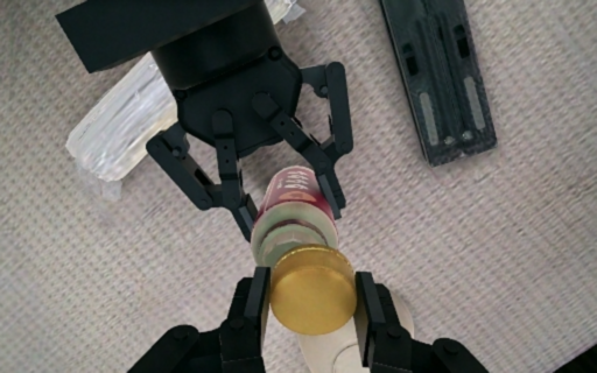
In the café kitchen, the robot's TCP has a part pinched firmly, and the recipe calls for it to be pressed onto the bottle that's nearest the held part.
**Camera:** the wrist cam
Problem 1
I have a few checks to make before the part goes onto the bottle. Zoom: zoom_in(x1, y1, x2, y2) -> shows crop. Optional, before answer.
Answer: zoom_in(200, 160, 390, 350)
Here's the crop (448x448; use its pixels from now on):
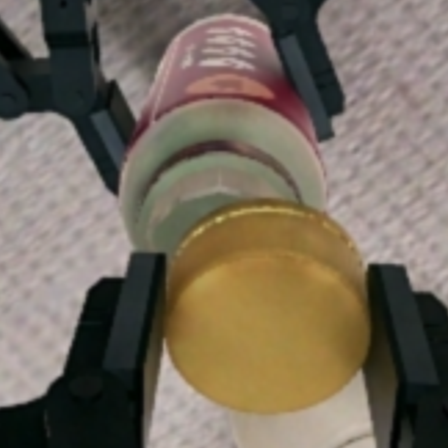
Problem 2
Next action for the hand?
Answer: Tilt the part's back end 12 degrees towards the camera, pivoting on its leading end. Move the part 10 mm left. Then push it straight on.
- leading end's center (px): (266, 279)
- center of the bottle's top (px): (220, 262)
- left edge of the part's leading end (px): (168, 279)
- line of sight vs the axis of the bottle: 25 degrees
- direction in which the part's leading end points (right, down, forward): [0.03, -0.42, 0.91]
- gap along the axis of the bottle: 8 mm
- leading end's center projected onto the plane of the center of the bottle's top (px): (265, 261)
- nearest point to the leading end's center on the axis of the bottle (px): (219, 280)
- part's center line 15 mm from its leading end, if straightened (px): (268, 315)
